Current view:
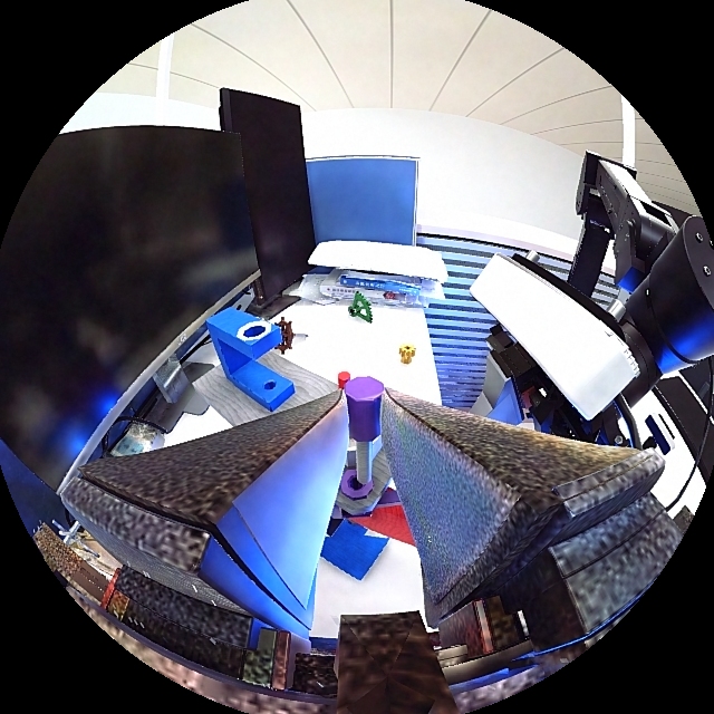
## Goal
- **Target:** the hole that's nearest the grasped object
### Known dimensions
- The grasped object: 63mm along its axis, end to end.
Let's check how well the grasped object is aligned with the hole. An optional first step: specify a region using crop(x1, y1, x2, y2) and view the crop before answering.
crop(310, 430, 430, 550)
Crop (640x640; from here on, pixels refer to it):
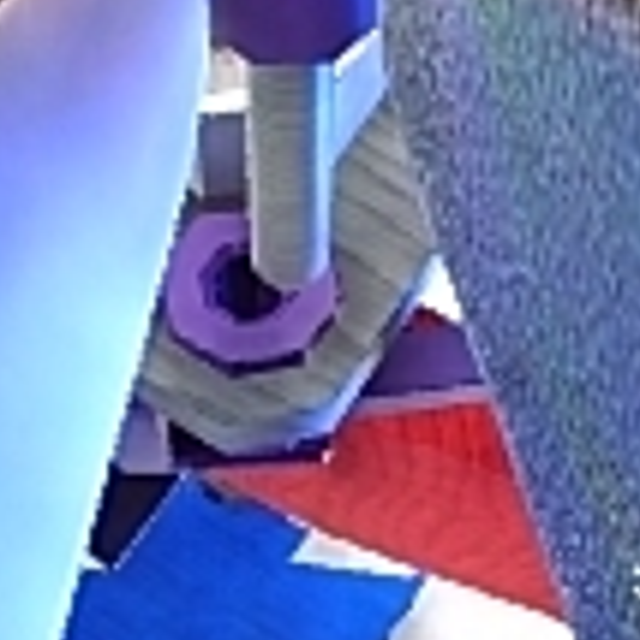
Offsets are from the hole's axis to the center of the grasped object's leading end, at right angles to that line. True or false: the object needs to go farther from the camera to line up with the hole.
True
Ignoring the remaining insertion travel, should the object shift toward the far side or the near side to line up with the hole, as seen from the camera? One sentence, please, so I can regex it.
It should shift toward the far side.
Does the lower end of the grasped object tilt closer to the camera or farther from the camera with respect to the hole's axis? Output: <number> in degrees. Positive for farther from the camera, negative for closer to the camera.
-5
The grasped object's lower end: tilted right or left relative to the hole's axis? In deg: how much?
0 degrees
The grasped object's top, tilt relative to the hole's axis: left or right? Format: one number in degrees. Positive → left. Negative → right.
0
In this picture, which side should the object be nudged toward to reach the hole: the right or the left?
It should be nudged toward the left.
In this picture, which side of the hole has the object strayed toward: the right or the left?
It has strayed toward the right.
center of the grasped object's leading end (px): (289, 275)
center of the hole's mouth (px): (249, 281)
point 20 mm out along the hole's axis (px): (247, 194)
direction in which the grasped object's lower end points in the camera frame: [0.02, 0.84, 0.54]
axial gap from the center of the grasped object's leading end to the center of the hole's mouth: 9.6 mm
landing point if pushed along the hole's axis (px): (287, 312)
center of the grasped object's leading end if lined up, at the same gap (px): (248, 242)
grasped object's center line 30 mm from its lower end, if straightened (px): (294, 119)
